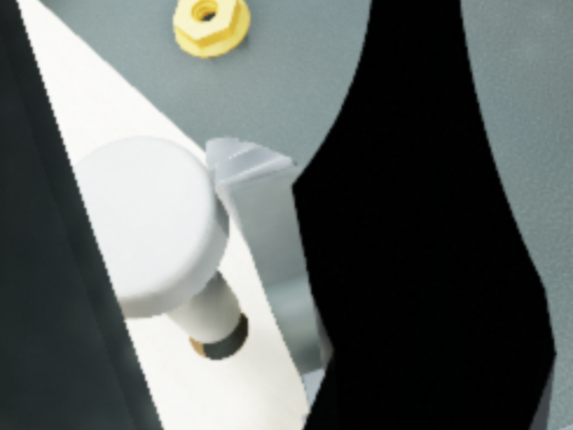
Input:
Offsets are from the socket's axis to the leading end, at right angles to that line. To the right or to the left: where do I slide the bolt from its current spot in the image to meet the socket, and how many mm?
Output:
To the left, 2.7 mm
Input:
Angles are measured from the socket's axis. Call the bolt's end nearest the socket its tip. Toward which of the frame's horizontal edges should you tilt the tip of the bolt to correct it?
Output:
Toward the top edge
